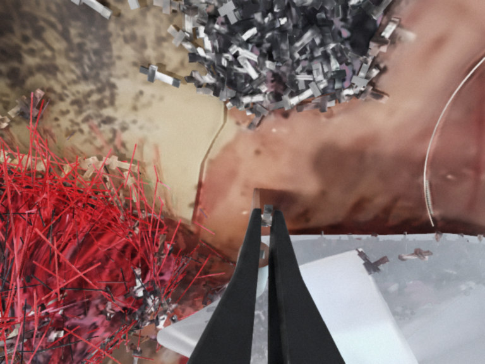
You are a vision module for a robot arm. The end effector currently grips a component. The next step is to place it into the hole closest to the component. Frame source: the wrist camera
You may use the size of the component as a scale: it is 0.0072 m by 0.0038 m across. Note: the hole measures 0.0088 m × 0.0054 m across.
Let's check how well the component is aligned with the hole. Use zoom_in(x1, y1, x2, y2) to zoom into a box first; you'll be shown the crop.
zoom_in(200, 150, 330, 280)
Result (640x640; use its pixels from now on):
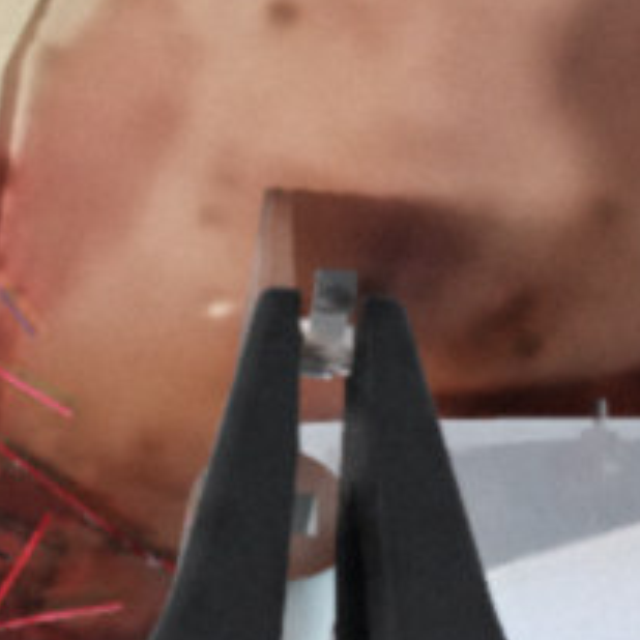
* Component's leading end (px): (315,370)
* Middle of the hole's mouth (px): (274,510)
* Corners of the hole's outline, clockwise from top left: (232,485), (315,494), (316,535), (231,526)
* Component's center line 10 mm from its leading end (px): (325,329)
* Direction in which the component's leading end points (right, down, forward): [-0.03, 0.49, 0.87]
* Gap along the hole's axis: 21 mm
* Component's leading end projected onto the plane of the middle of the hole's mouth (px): (283,513)
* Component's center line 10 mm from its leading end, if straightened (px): (333,293)
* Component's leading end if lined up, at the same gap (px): (305,367)
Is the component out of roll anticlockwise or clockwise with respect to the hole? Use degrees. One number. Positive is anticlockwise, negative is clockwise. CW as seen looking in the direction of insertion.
-1
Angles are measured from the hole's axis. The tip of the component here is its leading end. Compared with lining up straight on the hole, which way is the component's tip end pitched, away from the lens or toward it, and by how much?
Away from the lens, 24°
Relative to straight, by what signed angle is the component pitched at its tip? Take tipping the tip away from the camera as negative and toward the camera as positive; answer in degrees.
-24°
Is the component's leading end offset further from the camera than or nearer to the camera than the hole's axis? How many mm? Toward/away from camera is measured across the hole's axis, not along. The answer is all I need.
0 mm
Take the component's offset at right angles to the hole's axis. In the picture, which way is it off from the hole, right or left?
right
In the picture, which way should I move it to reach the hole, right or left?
left
